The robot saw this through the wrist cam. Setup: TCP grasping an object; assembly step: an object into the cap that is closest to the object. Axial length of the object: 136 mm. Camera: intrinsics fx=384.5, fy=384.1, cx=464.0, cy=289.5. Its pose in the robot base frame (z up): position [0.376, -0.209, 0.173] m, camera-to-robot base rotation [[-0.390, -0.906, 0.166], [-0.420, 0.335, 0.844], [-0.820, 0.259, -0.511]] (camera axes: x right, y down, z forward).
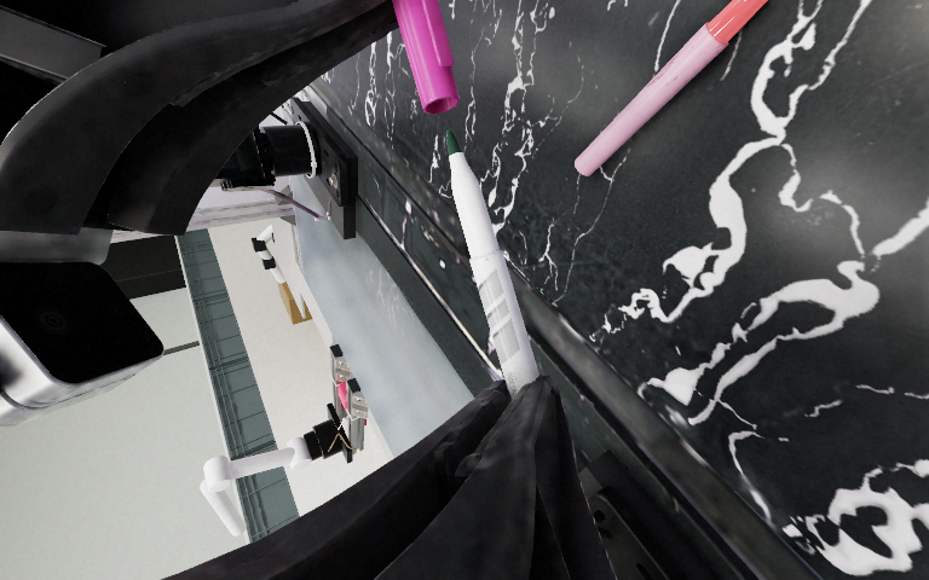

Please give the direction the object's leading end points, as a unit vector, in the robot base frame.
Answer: [0.96, -0.28, 0.05]

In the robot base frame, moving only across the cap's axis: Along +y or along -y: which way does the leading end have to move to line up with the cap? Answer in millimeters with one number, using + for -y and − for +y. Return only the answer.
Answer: -2.7

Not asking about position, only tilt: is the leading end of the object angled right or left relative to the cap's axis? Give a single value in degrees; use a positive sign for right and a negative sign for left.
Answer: -1

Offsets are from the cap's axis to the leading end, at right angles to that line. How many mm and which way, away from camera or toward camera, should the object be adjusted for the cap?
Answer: 3.4 mm away from the camera.

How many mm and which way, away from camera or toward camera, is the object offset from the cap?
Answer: 3.4 mm toward the camera.

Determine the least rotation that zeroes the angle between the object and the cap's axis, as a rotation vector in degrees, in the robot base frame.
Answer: [1, 2, 0]

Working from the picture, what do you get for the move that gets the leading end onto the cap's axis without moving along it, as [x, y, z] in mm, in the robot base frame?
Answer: [0.8, 2.7, -1.9]

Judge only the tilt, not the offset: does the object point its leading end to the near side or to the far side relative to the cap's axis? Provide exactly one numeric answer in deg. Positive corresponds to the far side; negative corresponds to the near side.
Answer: -1
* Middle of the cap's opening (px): (441, 105)
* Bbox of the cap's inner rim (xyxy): [426, 97, 457, 112]
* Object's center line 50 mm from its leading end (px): (499, 300)
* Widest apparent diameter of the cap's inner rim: 32 px
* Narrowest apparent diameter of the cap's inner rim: 13 px
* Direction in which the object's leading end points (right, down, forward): [-0.29, -0.95, -0.10]
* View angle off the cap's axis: 69°
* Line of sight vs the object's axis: 74°
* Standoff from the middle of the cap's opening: 8.3 mm
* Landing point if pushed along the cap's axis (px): (440, 101)
